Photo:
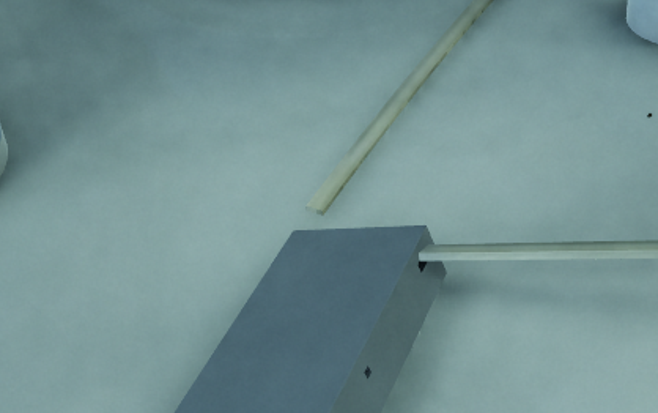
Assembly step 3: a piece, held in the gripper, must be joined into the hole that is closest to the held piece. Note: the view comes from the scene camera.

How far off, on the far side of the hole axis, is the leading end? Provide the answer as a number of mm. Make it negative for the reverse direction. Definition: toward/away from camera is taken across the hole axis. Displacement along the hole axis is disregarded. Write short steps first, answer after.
Leading end at [424, 252], hole at [424, 259]
Gap along the axis ≈ 1.8 mm
Pushed straight in, it lands at [418, 252]
Its miss has a component of 6.2 px nearer to the camera
Scale that way ≈ 1.79 px/mm
Offset = 6.2 / 1.79 = 3.5 mm
Answer: -3.5
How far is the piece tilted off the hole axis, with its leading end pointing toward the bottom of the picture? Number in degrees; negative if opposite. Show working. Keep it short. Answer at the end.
Leading end at [424, 252]
50 mm back along its center line: [611, 251]
If it were straight, that would be at [611, 248]
The difference has a component of 2.3 px toward the bottom of the picture
At about 4.27 px/mm, that's 2.3 / 4.27 = 0.5 mm
Its tail end leans asin(0.5 / 50) = 1° that way, so its leading end points toward the top of the picture
Answer: -1
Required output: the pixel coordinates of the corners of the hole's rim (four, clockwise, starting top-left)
[427, 244], [431, 253], [421, 273], [417, 264]
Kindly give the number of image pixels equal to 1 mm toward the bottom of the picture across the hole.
3.7
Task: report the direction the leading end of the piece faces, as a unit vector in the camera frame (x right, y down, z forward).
[-0.85, -0.01, 0.53]
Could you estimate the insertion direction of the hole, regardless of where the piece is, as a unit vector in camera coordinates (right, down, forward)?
[-0.85, 0.00, 0.52]
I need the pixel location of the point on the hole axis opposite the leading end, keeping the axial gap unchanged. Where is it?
[430, 258]
